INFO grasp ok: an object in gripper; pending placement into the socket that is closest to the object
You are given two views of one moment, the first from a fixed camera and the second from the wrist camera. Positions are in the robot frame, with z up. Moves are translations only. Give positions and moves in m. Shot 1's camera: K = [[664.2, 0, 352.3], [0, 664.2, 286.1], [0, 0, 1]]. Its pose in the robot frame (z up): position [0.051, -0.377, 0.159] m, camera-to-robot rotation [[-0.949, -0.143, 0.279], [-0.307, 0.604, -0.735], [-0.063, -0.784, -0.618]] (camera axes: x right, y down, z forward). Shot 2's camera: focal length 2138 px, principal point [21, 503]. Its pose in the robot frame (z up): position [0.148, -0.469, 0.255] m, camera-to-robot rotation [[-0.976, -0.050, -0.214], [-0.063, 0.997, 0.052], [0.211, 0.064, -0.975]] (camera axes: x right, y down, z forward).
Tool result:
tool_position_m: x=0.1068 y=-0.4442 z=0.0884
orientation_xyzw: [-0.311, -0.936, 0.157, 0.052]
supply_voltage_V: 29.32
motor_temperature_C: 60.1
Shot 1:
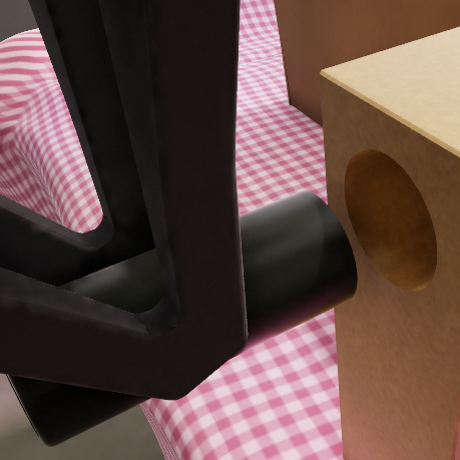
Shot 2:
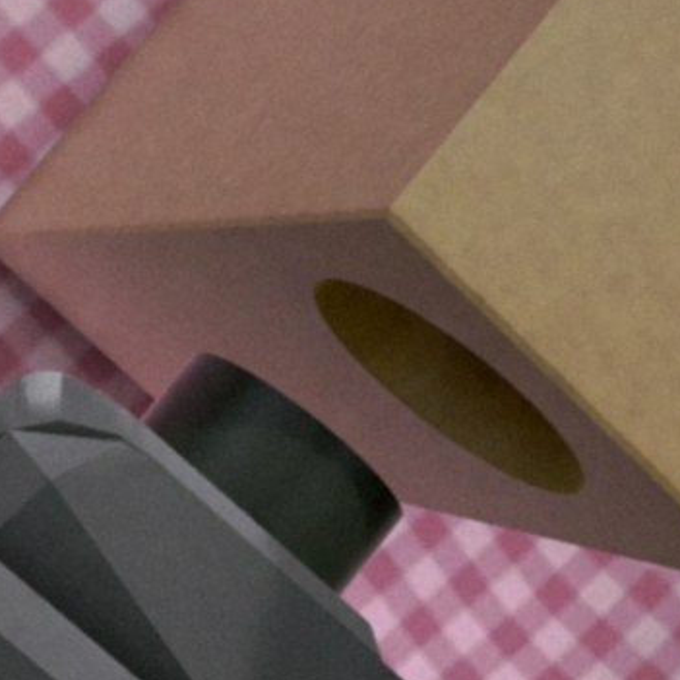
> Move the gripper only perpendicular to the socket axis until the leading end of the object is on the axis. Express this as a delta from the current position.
x=-0.0048 y=0.0035 z=0.0038
